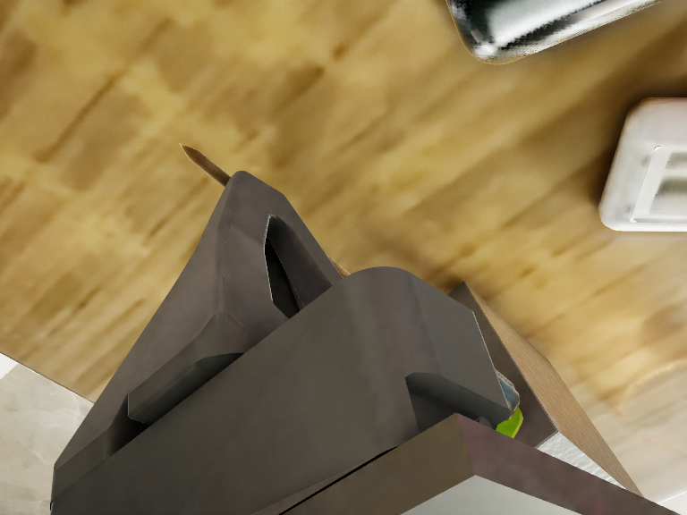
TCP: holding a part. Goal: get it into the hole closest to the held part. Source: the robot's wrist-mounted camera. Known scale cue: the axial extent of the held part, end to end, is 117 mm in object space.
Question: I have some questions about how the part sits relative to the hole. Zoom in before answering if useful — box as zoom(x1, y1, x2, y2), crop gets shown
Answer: zoom(410, 320, 590, 500)
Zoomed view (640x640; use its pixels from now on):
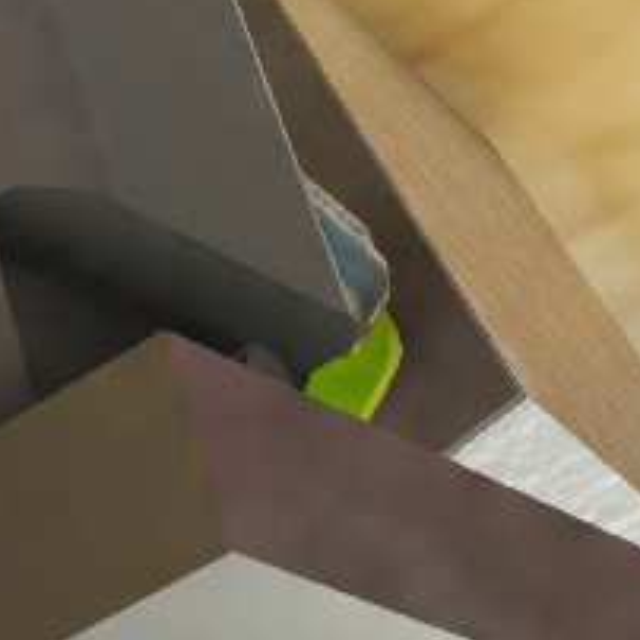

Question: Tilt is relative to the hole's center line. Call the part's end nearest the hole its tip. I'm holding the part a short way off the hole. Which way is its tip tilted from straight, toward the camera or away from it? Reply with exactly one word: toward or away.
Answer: toward

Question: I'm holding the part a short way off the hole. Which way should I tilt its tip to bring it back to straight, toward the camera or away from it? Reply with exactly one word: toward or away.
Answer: away

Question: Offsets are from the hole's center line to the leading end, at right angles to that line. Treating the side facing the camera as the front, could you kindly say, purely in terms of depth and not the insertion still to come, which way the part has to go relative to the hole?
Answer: Toward the back

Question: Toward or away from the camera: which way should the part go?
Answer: Away from the camera

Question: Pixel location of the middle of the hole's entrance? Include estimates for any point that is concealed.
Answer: (286, 376)

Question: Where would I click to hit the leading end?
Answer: (341, 313)

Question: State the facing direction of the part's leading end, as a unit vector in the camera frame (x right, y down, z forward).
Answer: [0.71, 0.58, 0.41]

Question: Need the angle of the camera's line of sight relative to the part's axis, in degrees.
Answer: 49

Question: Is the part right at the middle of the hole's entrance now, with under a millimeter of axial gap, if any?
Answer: Yes

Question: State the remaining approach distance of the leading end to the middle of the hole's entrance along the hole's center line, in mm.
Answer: 1 mm

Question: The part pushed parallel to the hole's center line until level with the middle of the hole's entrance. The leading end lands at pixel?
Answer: (345, 316)
